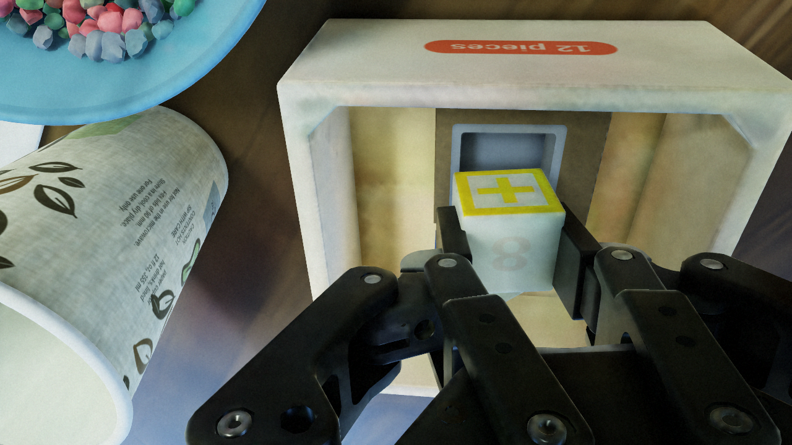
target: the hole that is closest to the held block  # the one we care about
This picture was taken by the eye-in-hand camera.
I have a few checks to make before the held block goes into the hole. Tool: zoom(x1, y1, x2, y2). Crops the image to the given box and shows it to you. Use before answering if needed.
zoom(410, 80, 630, 300)
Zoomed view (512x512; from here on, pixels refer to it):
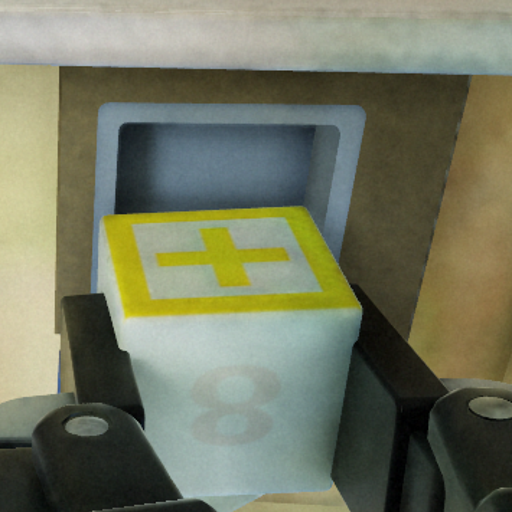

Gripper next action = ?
Swing the held block's back end 7.3 degrees left and 2.5 degrees farther from the camera, pivoting on its leading end. Shift the held block 4.5 mm right and 9.8 mm closer to the camera. Then push it straight in.
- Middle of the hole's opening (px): (218, 218)
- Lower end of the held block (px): (195, 296)
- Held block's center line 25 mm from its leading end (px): (229, 395)
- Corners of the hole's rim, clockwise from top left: (119, 120), (342, 125), (309, 307), (109, 300)
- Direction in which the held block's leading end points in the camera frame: [-0.01, -0.54, 0.84]
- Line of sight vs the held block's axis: 33.0 degrees
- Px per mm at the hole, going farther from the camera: 5.8
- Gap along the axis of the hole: 5.3 mm
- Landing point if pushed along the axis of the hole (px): (193, 276)
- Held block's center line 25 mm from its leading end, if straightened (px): (205, 405)
